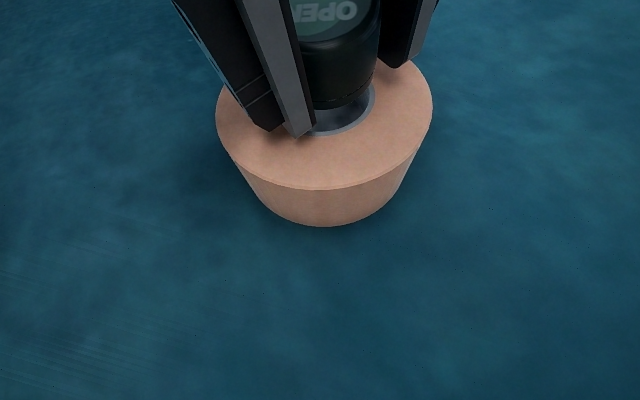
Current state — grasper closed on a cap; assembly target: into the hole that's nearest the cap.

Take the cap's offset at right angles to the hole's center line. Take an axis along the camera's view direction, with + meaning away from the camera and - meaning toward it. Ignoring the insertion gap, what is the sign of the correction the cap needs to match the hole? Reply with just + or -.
-
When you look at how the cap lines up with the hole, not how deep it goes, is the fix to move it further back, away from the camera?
No
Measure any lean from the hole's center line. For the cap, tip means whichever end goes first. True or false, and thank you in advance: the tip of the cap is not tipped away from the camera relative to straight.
False
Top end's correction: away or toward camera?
away
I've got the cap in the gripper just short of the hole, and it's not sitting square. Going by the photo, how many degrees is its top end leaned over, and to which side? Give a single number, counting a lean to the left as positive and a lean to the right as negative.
3.3°
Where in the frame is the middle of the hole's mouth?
[321, 94]
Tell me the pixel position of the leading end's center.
[325, 70]
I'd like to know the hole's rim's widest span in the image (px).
97
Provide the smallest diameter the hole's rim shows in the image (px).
68
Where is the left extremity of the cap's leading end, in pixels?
[278, 76]
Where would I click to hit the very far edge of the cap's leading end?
[323, 35]
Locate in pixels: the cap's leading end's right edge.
[374, 64]
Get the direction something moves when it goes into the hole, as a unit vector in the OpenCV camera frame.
[0.06, 0.44, 0.90]
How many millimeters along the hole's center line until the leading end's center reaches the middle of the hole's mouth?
6.0 mm
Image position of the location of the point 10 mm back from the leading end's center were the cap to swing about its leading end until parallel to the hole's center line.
[324, 36]
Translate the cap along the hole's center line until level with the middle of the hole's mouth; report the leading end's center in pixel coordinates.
[326, 87]
